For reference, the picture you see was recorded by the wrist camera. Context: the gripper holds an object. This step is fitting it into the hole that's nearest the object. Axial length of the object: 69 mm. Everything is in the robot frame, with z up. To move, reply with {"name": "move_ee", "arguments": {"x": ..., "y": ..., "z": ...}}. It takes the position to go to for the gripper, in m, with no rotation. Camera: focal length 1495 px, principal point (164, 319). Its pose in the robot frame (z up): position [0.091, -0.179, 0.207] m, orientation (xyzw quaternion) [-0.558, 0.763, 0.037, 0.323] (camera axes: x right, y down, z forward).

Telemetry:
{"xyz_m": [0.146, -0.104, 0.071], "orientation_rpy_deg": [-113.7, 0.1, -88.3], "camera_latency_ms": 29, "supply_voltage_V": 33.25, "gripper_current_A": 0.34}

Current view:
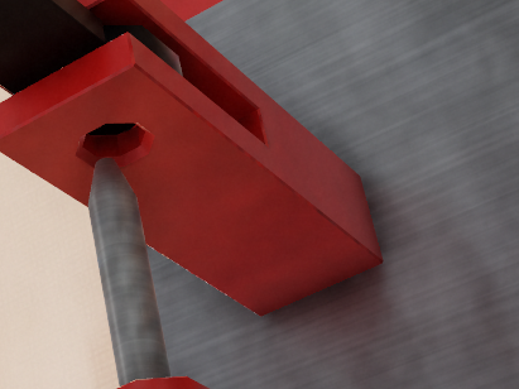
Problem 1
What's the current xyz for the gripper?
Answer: [0.146, -0.104, 0.071]
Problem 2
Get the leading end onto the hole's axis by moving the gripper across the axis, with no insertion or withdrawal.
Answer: {"name": "move_ee", "arguments": {"x": 0.146, "y": -0.104, "z": 0.068}}
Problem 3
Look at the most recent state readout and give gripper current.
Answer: 0.34 A
